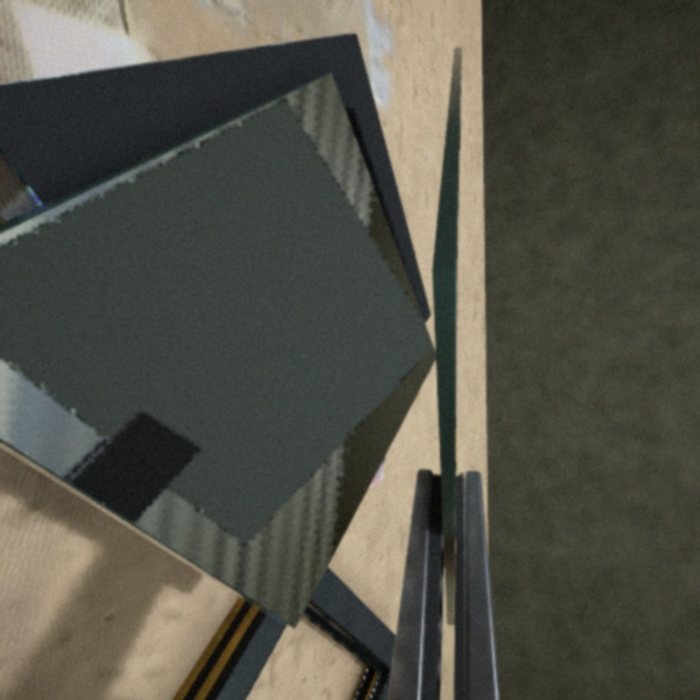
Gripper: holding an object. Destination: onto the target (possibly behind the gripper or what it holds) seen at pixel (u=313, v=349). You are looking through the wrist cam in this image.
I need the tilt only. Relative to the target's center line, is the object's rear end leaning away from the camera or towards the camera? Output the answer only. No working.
away

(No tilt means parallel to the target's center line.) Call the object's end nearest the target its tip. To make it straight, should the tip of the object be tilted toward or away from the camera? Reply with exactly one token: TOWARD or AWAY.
AWAY

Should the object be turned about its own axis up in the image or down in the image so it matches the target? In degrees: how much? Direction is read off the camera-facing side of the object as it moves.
0°

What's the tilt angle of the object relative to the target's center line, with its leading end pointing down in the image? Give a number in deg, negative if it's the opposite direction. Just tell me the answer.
2

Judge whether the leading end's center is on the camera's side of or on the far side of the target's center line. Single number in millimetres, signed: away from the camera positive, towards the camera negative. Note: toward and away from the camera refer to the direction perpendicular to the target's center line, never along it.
19.8

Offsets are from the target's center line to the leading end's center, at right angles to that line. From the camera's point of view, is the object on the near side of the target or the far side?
The far side.
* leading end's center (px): (450,332)
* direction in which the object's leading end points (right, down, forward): [-1.00, -0.01, 0.06]
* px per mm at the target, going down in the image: 2.5
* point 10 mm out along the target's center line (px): (332,350)
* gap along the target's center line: 51.4 mm
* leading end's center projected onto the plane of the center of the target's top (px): (346,329)
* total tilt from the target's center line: 24°
